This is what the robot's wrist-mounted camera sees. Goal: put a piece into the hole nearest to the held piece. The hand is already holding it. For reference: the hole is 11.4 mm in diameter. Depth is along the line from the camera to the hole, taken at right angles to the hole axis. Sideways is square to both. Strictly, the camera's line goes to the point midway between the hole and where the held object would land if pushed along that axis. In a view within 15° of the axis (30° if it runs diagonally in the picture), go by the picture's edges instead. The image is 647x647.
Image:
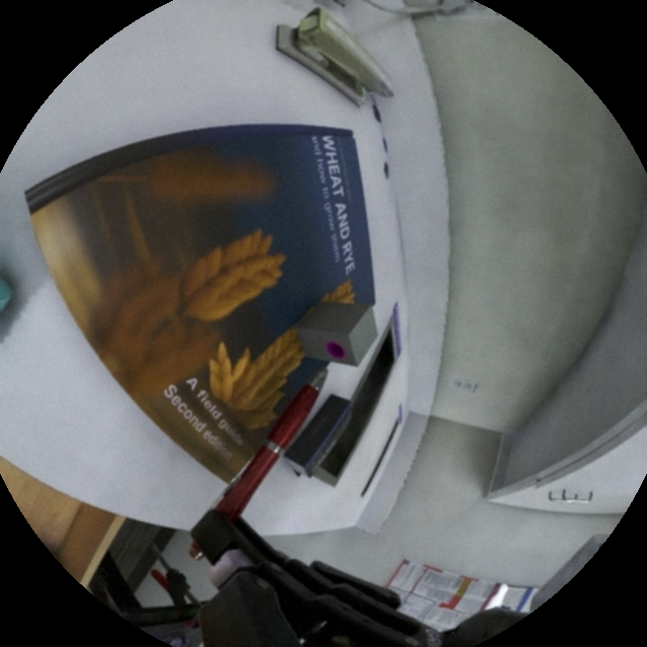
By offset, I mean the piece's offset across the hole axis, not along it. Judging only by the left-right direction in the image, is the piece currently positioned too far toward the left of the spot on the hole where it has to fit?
No
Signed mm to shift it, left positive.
2.2 mm
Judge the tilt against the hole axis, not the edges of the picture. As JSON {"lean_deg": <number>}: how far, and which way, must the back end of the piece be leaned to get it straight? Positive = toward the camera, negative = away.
{"lean_deg": 8}
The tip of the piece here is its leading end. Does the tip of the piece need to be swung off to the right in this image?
Yes.
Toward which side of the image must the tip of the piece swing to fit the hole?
Right
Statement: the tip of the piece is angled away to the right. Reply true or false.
false
